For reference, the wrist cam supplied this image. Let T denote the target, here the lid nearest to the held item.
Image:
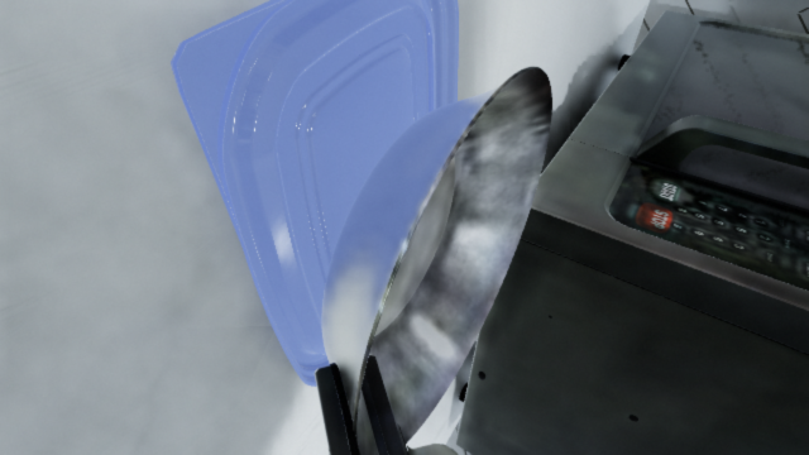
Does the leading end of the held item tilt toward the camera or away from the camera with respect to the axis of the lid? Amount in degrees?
Toward, 1 degree

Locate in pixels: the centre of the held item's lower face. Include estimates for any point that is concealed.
[402, 240]

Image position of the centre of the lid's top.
[380, 199]

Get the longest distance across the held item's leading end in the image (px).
268 px

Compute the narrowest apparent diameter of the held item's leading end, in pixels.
103 px

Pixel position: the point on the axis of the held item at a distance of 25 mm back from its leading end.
[464, 267]

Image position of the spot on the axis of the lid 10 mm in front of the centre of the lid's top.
[402, 208]

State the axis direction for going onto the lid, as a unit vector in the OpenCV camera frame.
[-0.85, -0.36, 0.39]

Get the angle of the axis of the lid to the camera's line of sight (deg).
63 degrees

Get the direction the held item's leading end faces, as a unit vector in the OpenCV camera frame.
[-0.85, -0.36, 0.38]

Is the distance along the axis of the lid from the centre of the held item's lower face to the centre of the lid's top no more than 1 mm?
No

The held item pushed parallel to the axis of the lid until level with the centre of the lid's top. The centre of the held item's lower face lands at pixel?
[368, 225]

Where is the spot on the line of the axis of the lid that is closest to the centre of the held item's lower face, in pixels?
[414, 213]

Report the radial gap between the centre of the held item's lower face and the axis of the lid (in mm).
10.8 mm
